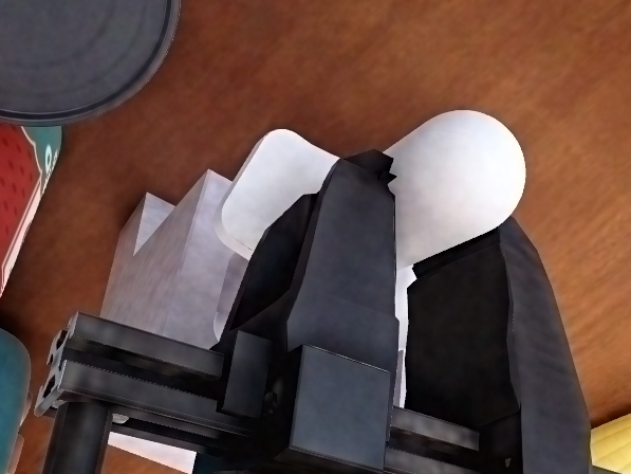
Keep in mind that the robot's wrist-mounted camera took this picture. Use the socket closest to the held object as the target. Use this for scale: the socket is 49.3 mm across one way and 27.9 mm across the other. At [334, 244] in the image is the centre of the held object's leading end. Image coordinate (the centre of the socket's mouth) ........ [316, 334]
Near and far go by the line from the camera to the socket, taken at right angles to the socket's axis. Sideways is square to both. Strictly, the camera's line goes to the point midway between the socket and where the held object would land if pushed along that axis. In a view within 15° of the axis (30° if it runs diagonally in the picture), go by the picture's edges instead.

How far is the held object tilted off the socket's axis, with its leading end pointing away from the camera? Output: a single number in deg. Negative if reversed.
20

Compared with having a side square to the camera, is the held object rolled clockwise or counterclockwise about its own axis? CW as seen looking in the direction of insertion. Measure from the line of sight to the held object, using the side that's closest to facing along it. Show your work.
Across its leading end, its midline runs from [234, 177] to [425, 307]
Square to the camera, that would run from [279, 139] to [388, 350]
So it's rolled about 31° counterclockwise
Answer: counterclockwise

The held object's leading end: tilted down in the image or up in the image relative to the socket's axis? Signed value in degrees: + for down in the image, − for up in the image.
-7

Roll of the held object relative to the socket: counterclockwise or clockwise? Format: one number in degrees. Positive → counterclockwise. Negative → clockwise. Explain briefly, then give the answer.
Across its leading end, its midline runs from [234, 177] to [425, 307]
Matched to the socket, that would run from [226, 193] to [431, 291]
So it's rolled about 9° clockwise
Answer: -9

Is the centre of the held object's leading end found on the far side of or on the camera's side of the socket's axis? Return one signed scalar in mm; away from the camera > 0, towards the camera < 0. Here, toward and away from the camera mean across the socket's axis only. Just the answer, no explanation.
-8.2

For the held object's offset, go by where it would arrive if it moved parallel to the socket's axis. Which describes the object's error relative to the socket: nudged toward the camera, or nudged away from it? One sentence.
It's nudged toward the camera.

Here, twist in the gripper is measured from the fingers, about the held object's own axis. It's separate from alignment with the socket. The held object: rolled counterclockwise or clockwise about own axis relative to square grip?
clockwise
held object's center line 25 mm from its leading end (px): [394, 213]
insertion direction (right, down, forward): [-0.60, 0.50, 0.63]
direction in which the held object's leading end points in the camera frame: [-0.47, 0.23, 0.85]
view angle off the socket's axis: 43°
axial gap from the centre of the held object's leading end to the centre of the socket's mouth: 28.8 mm
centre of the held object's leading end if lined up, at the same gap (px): [392, 275]
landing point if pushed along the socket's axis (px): [260, 308]
